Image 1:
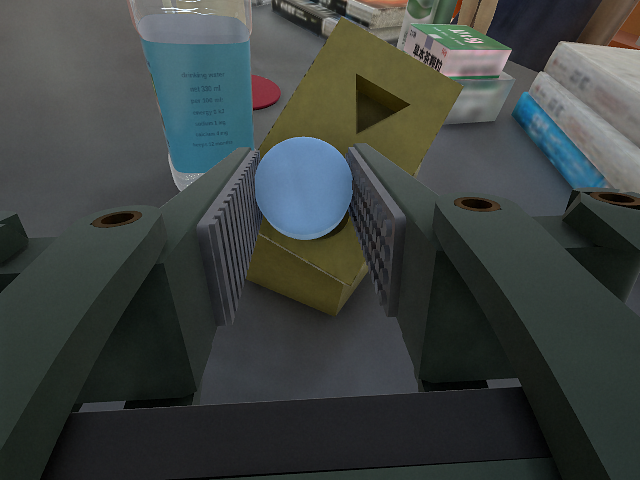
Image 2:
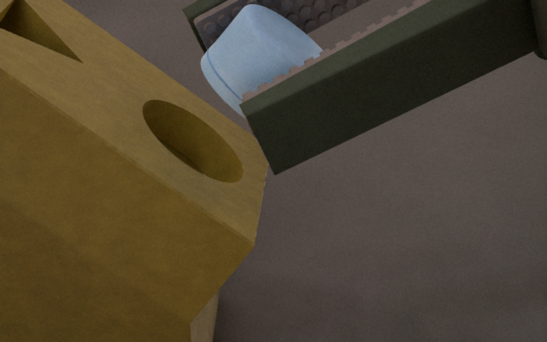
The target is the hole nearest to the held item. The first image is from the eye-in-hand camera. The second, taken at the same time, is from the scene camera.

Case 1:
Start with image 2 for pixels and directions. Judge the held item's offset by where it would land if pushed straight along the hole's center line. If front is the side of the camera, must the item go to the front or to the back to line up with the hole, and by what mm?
To the back, 2.2 mm.
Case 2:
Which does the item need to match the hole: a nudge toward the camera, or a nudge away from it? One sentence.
It needs a nudge away from the camera.
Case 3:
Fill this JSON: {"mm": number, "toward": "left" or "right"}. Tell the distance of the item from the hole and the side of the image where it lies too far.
{"mm": 4.5, "toward": "right"}
